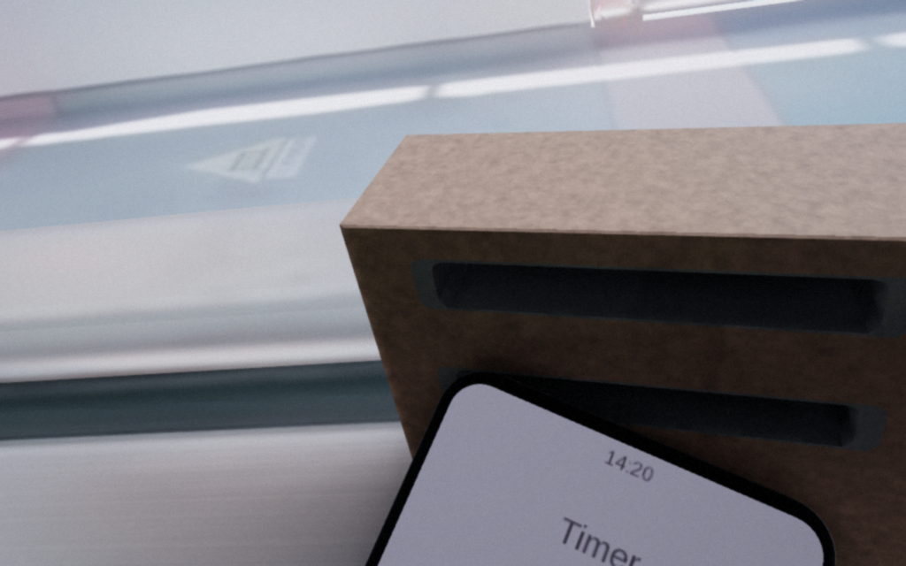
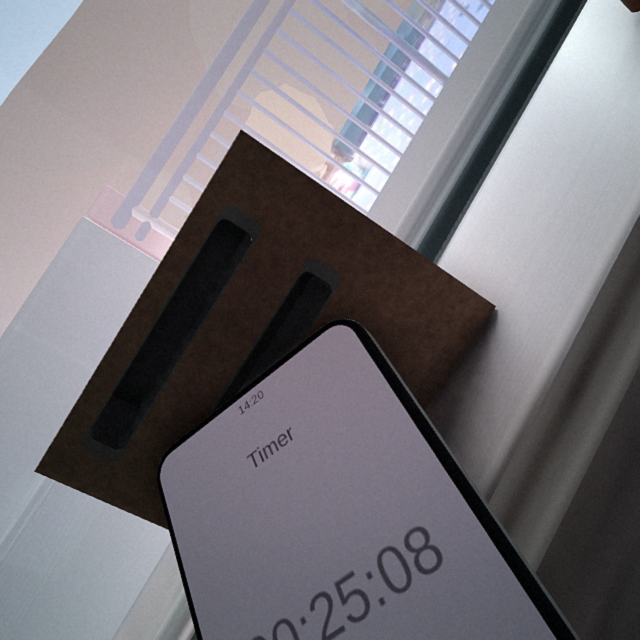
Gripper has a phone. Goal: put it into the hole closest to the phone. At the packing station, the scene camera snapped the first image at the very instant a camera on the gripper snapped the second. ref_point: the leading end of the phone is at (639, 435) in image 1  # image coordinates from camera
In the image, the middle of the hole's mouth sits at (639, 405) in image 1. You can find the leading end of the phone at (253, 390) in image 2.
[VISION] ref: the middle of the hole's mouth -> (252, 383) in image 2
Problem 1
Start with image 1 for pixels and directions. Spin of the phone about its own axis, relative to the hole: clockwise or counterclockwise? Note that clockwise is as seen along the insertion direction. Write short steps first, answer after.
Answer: Across its leading end, its midline runs from (479, 367) to (819, 511)
Matched to the hole, that would run from (488, 376) to (829, 509)
So it's rolled about 14° clockwise
=> clockwise

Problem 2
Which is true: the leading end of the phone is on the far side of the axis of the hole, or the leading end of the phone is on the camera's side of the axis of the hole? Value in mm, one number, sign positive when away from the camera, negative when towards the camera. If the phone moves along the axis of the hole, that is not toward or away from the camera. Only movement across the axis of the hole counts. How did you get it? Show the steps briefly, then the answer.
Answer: Image 1: leading end at (639, 435), hole at (639, 405)
Image 2: leading end at (253, 390), hole at (252, 383)
Let g be the gap along the axis, d the offset away from image 1's camera, and s the offset to the right in image 1
s ≈ 0.5 mm
In image 1 it looks 5.3 mm out along the axis: 0.74 g + 0.68 d = 5.3
In image 2 it looks 0.0 mm across the axis (right is positive): 0.7 d + 0.72 s = 0.0
Solving: g = 7.6 mm, d = -0.5 mm
=> -0.5

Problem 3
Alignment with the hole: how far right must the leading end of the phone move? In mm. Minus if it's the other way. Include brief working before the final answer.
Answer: Leading end at (639, 435), hole at (639, 405)
Gap along the axis ≈ 7.8 mm
Pushed straight in, it lands at (643, 404)
Its miss has a component of 2.9 px right
Scale that way ≈ 5.37 px/mm
Offset = 2.9 / 5.37 = 0.5 mm
=> -0.5

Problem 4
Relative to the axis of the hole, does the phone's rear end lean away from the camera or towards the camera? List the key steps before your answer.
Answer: If it were straight, the phone would be seen about 50° from end-on
It's seen about 83° from end-on
Its rear end leans 83 - 50 = 33° away from the camera, so its leading end points towards the camera
=> away
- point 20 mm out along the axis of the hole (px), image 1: (628, 490)
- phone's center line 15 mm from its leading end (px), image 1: (609, 512)
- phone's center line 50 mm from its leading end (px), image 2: (327, 557)
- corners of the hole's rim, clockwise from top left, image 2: (304, 268), (335, 287), (203, 490), (172, 476)
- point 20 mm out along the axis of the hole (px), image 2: (256, 409)
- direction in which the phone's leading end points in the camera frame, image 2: [-0.41, -0.67, 0.61]
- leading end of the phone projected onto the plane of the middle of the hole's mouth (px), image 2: (251, 380)
